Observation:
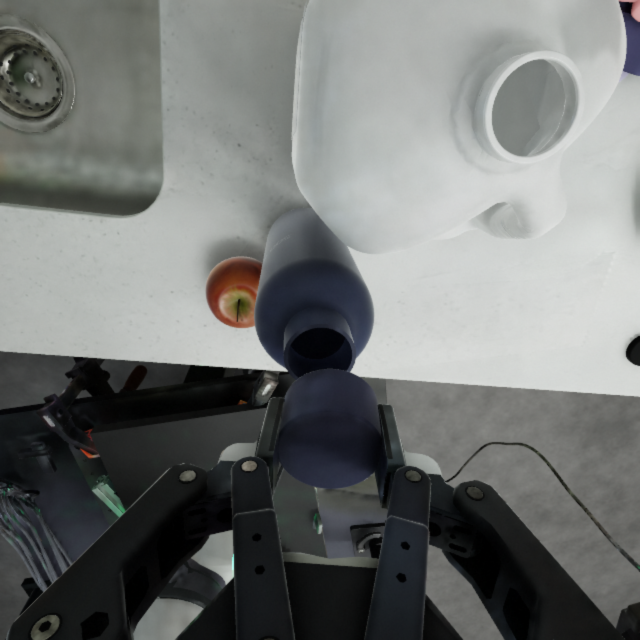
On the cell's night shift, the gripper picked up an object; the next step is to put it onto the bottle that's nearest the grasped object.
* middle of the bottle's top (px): (320, 356)
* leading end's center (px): (330, 406)
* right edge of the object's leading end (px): (378, 403)
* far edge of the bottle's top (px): (324, 387)
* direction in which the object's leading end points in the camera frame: [0.04, -0.47, 0.88]

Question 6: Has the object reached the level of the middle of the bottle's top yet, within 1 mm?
no
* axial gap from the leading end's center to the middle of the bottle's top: 28.7 mm
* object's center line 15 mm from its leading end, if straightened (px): (334, 428)
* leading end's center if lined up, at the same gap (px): (324, 389)
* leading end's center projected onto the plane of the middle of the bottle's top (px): (325, 372)

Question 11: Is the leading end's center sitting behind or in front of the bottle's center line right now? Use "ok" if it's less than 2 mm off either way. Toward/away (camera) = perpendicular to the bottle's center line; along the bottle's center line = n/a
behind

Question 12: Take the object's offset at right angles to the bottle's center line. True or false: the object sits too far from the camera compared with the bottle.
True

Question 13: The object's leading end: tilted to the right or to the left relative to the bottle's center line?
right

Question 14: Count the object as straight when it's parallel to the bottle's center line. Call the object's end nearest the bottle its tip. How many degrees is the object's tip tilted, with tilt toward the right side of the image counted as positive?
7°
